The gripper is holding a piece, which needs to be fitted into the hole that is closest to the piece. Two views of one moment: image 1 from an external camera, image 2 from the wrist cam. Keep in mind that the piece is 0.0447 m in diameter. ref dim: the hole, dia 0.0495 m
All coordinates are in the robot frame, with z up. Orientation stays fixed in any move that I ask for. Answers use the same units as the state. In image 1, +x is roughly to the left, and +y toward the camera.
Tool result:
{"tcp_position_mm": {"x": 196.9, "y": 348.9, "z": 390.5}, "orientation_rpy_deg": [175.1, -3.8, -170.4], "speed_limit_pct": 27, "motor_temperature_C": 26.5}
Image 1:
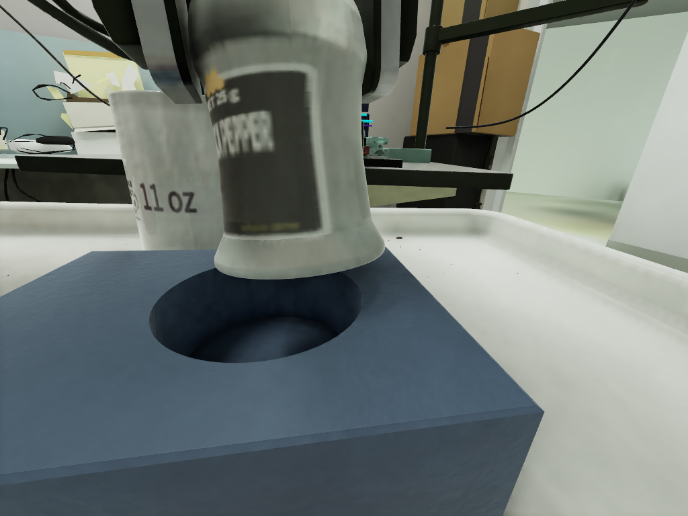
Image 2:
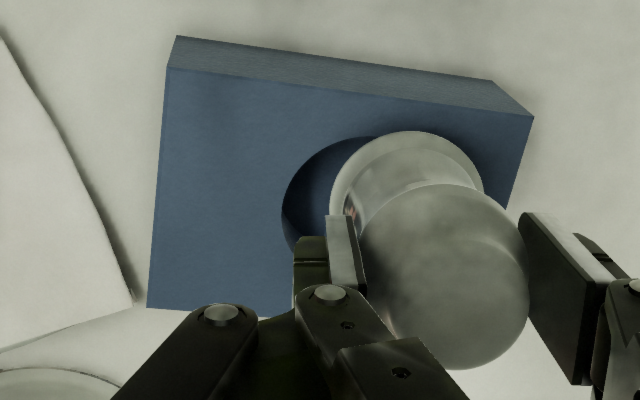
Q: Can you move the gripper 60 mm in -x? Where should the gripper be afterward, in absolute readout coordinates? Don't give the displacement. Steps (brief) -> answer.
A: Now at {"x": 196.9, "y": 348.9, "z": 390.5}
Move by {"x": -60.0, "y": 0.0, "z": 0.0}
x: 196.9 - 60.0 = 136.9
y: 348.9 + 0.0 = 348.9
z: 390.5 + 0.0 = 390.5
Answer: {"x": 136.9, "y": 348.9, "z": 390.5}
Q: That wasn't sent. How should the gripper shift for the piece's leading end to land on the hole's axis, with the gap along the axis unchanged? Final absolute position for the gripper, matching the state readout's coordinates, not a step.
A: {"x": 206.8, "y": 356.5, "z": 390.5}
